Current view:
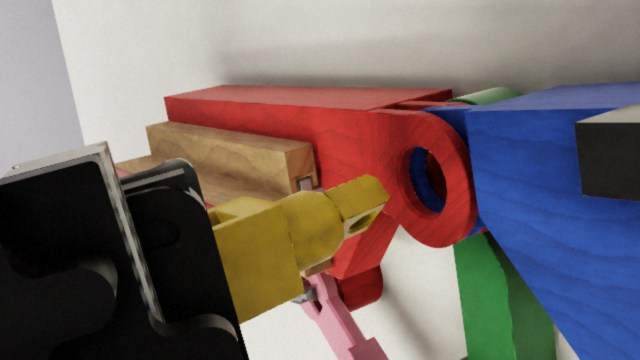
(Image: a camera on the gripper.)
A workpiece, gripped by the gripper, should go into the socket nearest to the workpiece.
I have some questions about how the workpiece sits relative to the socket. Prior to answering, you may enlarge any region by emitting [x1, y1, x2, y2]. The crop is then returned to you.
[170, 0, 530, 360]
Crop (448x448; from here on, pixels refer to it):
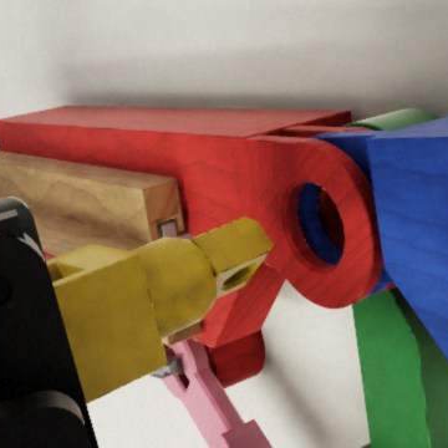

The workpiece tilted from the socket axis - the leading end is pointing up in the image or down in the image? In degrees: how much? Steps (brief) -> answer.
Leading end at (255, 247)
30 mm back along its center line: (135, 299)
If it were straight, that would be at (130, 288)
The difference has a component of 11.6 px down in the image
At about 5.23 px/mm, that's 11.6 / 5.23 = 2.2 mm
Its back end leans asin(2.2 / 30) = 4° that way, so its leading end points up in the image
So: Up, 4 degrees

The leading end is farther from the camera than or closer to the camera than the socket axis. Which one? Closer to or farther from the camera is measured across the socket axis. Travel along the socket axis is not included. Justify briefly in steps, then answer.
Leading end at (255, 247), socket at (311, 226)
Gap along the axis ≈ 9.8 mm
Pushed straight in, it lands at (292, 235)
Its miss has a component of 20.2 px farther from the camera
Scale that way ≈ 2.8 px/mm
Offset = 20.2 / 2.8 = 7.2 mm
So: Farther

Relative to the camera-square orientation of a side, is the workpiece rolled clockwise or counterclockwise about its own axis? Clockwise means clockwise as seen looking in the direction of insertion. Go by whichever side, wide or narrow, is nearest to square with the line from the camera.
Counterclockwise

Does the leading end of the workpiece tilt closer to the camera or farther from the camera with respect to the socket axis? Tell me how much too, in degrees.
Farther, 1 degree
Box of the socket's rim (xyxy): [282, 181, 342, 271]
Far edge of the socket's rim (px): (285, 235)
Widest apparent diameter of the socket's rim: 92 px
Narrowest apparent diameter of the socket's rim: 55 px
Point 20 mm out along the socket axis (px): (232, 252)
